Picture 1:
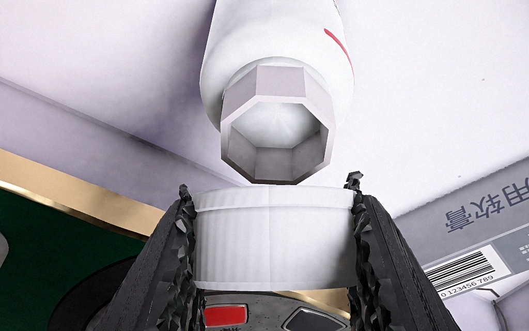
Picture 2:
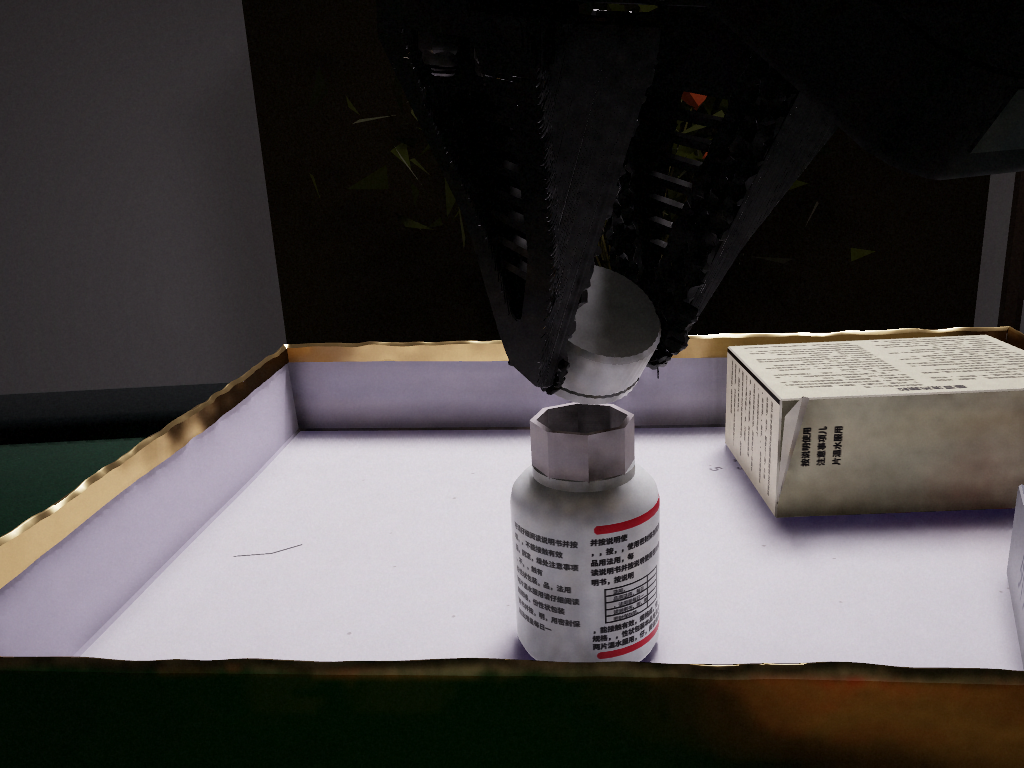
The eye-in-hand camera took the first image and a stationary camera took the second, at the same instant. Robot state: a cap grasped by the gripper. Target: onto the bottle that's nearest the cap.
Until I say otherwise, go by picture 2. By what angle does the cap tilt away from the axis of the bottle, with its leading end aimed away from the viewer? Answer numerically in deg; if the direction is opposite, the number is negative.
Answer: 34
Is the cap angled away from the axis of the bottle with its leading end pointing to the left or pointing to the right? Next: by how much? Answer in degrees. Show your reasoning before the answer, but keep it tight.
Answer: Leading end at (577, 353)
10 mm back along its center line: (592, 325)
If it were straight, that would be at (576, 311)
The difference has a component of 15.2 px to the right
At about 4.49 px/mm, that's 15.2 / 4.49 = 3.4 mm
Its back end leans asin(3.4 / 10) = 20° that way, so its leading end points to the left
Answer: left, 20 degrees
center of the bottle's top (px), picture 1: (277, 143)
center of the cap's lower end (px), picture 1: (274, 196)
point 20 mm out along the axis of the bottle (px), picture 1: (277, 216)
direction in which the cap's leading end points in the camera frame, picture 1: [-0.01, -0.98, 0.18]
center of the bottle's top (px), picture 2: (582, 417)
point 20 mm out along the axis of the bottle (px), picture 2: (579, 334)
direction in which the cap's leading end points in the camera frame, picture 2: [-0.26, 0.61, 0.75]
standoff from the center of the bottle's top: 15.5 mm
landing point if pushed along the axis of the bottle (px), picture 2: (579, 417)
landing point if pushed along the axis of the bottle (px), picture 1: (274, 142)
